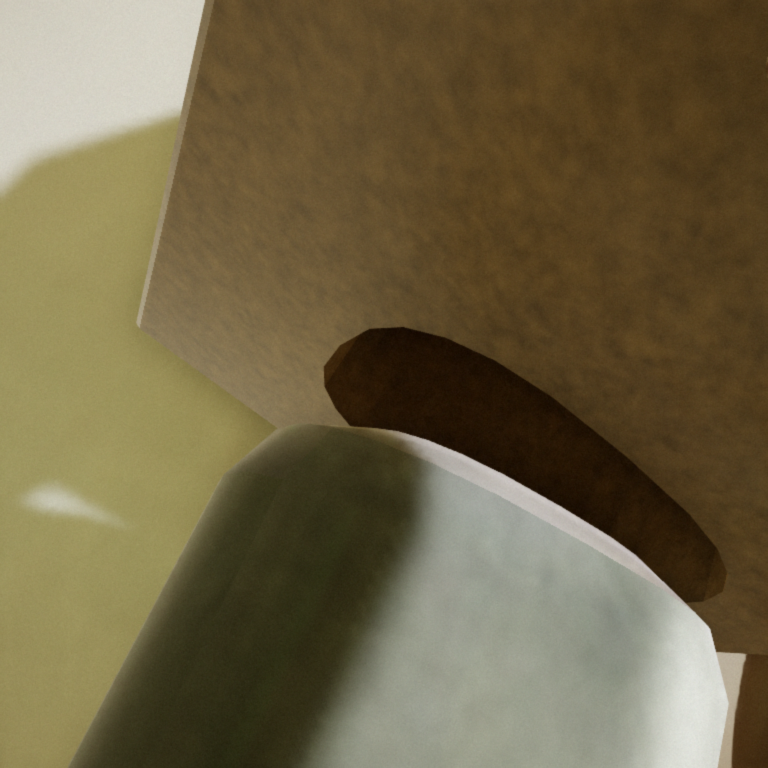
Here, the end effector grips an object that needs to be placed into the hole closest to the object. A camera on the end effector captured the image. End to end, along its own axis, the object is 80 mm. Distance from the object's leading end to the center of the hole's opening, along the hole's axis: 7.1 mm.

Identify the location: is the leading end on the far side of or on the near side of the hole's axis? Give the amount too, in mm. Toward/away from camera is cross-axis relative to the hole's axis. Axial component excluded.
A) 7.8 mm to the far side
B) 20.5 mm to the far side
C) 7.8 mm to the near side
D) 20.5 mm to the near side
C

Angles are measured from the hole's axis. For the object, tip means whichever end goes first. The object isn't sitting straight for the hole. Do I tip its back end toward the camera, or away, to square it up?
Toward

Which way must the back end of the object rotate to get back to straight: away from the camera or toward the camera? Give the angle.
Toward the camera, 9°

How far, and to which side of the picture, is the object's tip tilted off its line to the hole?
5° to the left
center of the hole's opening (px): (513, 483)
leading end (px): (495, 510)
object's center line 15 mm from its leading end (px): (436, 680)
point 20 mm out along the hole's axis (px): (433, 665)
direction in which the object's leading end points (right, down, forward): [0.38, -0.85, 0.37]
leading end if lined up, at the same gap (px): (487, 542)
